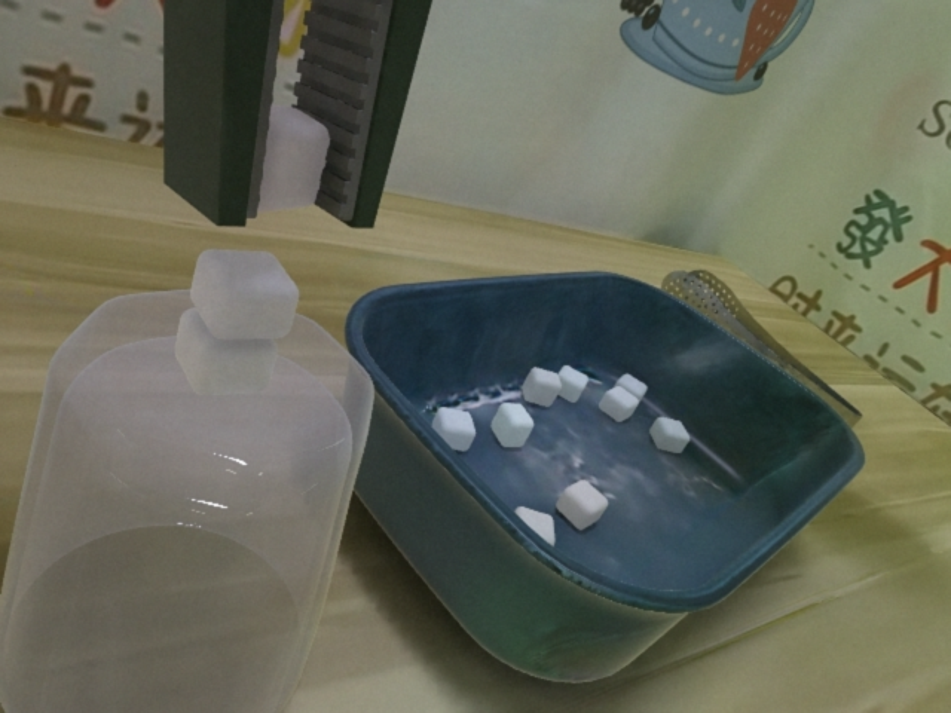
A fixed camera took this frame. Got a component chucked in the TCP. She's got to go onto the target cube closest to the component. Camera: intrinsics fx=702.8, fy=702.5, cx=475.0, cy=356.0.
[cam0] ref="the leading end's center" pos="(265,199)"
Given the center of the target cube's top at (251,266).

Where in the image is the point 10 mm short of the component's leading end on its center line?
(275,148)
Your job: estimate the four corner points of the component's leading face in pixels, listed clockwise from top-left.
(209,187), (274,182), (318,210), (254,218)
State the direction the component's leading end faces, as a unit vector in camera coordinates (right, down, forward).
[-0.33, 0.81, 0.48]
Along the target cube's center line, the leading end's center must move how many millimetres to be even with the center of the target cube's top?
13.2 mm
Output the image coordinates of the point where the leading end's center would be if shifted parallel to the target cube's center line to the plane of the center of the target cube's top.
(250,260)
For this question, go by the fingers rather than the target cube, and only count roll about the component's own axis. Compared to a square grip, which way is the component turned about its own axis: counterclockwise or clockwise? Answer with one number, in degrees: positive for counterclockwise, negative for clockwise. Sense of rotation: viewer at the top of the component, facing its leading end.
15
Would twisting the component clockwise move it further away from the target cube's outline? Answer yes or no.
No
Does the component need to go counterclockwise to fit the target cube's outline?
No
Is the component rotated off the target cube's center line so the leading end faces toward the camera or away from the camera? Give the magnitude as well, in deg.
0°
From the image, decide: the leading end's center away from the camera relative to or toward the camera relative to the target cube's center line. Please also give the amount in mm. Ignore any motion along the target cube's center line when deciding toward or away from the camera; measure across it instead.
2.2 mm away
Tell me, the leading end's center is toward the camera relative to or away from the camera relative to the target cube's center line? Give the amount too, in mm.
2.2 mm away
